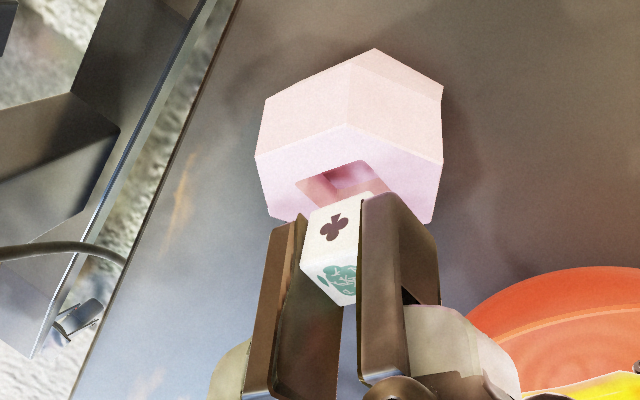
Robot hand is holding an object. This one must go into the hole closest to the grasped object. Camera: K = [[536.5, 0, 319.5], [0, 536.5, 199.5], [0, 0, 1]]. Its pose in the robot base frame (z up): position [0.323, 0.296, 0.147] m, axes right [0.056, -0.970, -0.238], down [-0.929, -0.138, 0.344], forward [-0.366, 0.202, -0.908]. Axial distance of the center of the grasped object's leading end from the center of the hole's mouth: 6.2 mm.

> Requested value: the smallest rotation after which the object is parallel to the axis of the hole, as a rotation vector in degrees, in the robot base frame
[3, -9, 1]
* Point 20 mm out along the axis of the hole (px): (342,273)
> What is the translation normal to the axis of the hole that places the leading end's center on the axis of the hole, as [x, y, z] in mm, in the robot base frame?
[1.5, 2.5, 1.5]
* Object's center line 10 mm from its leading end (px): (353,257)
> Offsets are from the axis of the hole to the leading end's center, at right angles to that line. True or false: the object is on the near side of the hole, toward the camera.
False
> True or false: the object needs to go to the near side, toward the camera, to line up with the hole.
True
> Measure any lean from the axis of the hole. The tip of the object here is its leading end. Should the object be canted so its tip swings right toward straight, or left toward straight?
Left
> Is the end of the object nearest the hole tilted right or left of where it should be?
right
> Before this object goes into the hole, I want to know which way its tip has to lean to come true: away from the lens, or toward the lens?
Toward the lens
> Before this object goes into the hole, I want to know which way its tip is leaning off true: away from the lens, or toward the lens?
Away from the lens
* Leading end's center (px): (358,221)
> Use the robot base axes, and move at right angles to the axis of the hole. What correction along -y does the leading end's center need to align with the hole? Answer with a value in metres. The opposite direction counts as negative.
-0.002
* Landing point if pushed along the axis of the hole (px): (359,198)
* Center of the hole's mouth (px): (348,193)
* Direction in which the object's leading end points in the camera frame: [0.16, -0.72, 0.67]
